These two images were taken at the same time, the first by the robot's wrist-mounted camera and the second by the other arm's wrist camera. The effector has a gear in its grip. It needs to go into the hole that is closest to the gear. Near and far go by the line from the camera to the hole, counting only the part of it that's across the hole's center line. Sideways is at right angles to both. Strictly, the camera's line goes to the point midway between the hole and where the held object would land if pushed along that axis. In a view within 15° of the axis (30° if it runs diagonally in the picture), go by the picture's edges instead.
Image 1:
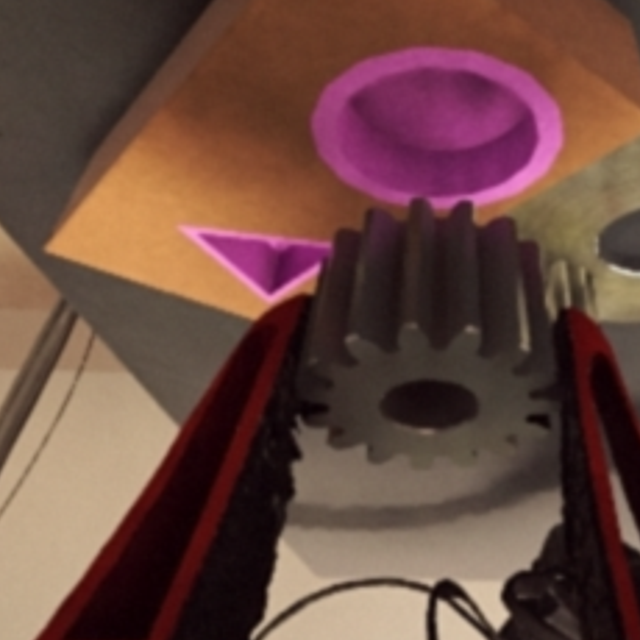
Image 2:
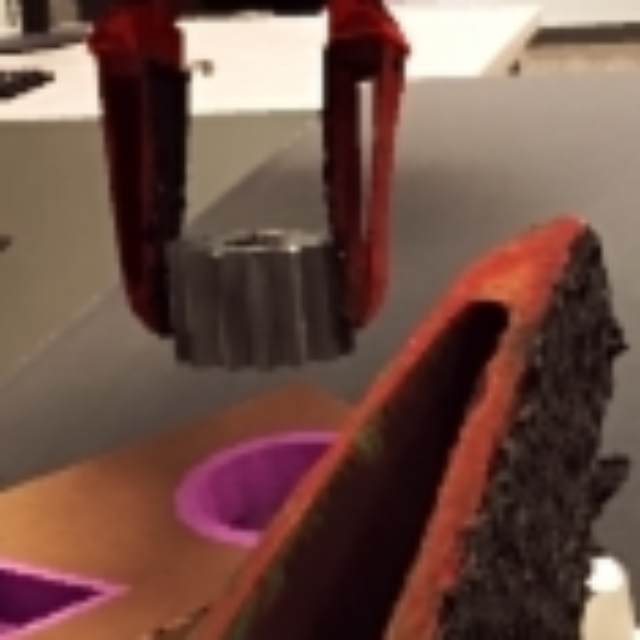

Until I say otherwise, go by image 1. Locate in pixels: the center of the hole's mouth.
[437, 139]
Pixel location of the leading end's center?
[433, 275]
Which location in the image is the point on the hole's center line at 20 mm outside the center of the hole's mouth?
[434, 215]
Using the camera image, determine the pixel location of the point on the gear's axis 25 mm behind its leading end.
[429, 405]
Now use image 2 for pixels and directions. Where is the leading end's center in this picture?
[265, 352]
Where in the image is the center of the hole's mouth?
[290, 484]
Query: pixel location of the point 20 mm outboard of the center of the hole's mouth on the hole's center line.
[273, 406]
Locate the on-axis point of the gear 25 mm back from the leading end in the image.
[255, 242]
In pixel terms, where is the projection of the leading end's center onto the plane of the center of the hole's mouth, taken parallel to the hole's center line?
[291, 483]
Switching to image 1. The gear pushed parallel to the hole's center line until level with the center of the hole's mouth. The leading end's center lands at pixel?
[438, 139]
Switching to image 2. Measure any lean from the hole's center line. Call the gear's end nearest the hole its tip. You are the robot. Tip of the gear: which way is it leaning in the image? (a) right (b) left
b
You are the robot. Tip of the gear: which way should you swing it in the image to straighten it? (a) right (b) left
a
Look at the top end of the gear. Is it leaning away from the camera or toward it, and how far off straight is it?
Away from the camera, 10 degrees
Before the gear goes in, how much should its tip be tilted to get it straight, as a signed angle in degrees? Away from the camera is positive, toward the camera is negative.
+10°
